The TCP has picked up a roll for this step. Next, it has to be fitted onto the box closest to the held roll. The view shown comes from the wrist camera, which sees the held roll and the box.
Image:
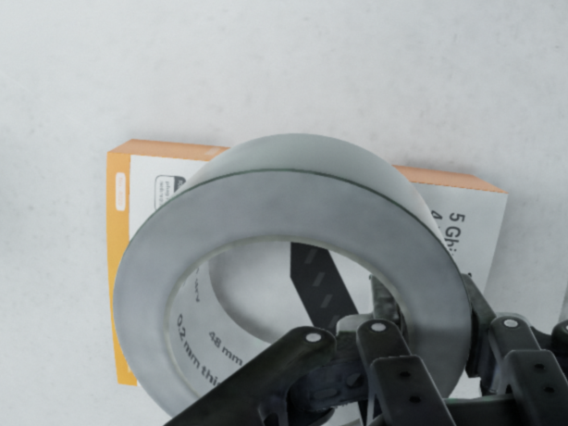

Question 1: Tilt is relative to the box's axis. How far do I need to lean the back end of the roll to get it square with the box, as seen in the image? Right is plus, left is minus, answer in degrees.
11°
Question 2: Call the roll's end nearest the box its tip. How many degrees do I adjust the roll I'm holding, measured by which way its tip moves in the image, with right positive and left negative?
-11°
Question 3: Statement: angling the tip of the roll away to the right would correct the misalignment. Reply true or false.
false
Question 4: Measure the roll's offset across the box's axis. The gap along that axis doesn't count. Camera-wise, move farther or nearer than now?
Farther
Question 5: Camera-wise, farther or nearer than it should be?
Nearer
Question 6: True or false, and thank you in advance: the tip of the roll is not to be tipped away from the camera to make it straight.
False
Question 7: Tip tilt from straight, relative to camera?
2° toward the camera.
